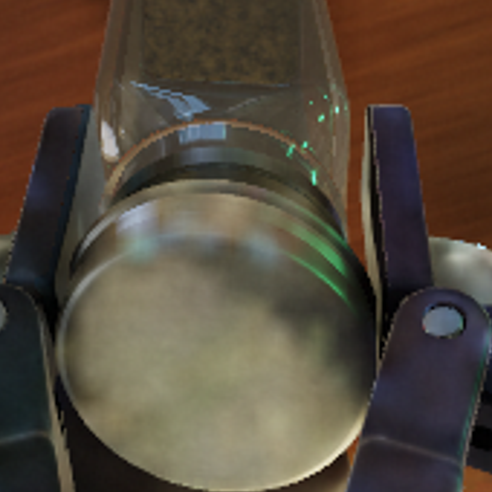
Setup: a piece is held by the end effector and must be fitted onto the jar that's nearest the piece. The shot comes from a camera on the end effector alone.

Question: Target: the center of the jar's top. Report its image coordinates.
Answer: (223, 278)

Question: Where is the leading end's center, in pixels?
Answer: (222, 315)

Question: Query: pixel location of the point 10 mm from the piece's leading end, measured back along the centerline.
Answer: (219, 362)

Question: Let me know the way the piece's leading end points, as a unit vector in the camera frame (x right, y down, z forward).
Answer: [0.05, -0.43, 0.90]

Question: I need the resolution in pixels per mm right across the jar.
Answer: 6.3

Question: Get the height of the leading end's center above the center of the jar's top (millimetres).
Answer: 14 mm

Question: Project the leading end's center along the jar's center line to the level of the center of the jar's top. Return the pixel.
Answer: (219, 255)

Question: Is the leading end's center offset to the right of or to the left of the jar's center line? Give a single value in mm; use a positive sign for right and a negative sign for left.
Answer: -1

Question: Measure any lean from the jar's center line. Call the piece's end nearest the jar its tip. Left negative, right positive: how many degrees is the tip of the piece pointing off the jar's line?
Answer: 5°

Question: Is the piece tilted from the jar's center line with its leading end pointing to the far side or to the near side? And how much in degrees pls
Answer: far side, 1 degree

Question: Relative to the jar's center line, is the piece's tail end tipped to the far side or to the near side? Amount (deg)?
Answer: near side, 1 degree

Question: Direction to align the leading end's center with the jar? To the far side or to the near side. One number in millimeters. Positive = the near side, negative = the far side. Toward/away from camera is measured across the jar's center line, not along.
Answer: -5

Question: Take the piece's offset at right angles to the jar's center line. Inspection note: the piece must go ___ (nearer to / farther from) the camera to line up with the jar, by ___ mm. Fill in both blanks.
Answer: Farther from, 5 mm

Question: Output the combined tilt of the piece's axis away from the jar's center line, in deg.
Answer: 5 degrees
